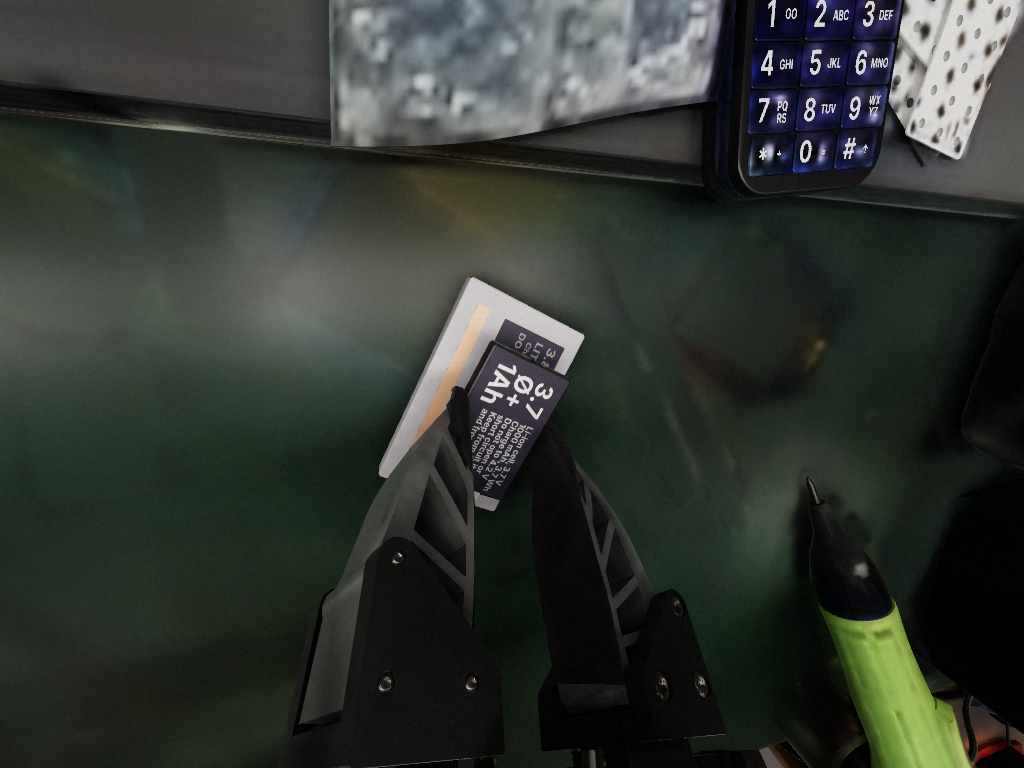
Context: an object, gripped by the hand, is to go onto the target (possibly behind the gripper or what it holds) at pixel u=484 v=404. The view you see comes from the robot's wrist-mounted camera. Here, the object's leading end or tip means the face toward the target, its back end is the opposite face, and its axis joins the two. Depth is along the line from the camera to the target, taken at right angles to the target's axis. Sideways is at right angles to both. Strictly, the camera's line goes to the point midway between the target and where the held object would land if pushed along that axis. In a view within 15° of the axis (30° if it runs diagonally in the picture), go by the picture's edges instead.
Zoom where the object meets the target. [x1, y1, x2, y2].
[220, 200, 650, 630]
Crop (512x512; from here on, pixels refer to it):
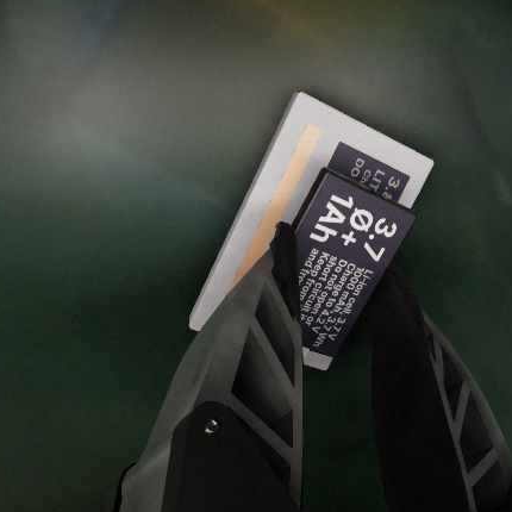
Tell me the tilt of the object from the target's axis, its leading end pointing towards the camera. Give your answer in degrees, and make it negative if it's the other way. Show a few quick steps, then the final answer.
If it were straight, the object would be seen about 24° from end-on
It's seen about 31° from end-on
Its back end leans 31 - 24 = 7° farther from the camera, so its leading end points closer to the camera
Final answer: +7
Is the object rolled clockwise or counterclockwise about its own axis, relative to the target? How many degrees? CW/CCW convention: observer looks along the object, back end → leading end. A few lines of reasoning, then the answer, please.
Across its leading end, its midline runs from (286, 337) to (369, 188)
Matched to the target, that would run from (288, 337) to (367, 187)
So it's rolled about 1° clockwise
Final answer: Clockwise, 1°
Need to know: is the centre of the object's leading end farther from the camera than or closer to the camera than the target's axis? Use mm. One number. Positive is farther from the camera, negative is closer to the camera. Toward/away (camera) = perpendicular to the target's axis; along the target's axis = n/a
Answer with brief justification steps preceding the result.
Leading end at (326, 264), target at (314, 243)
Gap along the axis ≈ 19.1 mm
Pushed straight on, it lands at (314, 244)
Its miss has a component of 0.5 px farther from the camera
Scale that way ≈ 2.81 px/mm
Offset = 0.5 / 2.81 = 0.2 mm
Final answer: +0.2
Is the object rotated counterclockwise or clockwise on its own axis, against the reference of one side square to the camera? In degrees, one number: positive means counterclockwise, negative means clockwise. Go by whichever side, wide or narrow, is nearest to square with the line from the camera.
+31
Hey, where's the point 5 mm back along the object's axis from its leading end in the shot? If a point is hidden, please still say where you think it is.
(331, 272)
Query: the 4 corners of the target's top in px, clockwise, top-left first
(299, 88), (437, 161), (327, 373), (186, 329)
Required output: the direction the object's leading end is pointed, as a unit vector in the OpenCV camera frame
[-0.33, -0.35, 0.88]
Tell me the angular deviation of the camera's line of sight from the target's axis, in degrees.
22°
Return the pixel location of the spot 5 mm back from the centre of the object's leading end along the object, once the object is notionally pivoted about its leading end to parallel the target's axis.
(330, 271)
